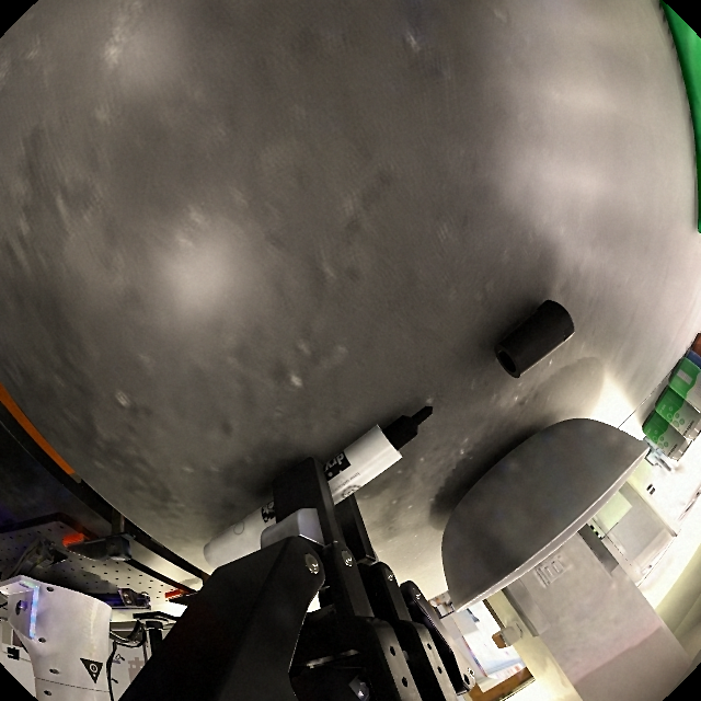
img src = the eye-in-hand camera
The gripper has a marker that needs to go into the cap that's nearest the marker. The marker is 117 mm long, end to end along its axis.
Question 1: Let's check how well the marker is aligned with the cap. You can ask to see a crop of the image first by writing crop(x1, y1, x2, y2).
crop(300, 290, 550, 540)
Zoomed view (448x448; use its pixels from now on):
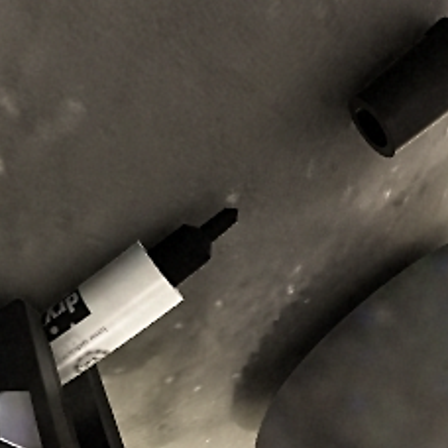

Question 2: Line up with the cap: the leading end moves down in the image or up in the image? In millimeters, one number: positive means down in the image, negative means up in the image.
+2.9

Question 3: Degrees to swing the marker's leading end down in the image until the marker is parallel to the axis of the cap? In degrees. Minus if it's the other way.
+5
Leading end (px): (238, 208)
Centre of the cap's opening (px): (371, 127)
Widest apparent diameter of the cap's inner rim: 48 px
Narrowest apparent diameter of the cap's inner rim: 17 px
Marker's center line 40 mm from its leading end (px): (89, 323)
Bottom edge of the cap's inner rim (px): (385, 147)
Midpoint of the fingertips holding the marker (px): (19, 347)
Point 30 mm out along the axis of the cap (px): (263, 208)
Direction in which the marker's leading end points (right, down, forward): [0.79, -0.61, 0.03]
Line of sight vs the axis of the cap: 69 deg
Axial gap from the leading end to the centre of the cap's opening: 34.2 mm
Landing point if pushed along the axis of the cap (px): (361, 119)
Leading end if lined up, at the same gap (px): (246, 219)
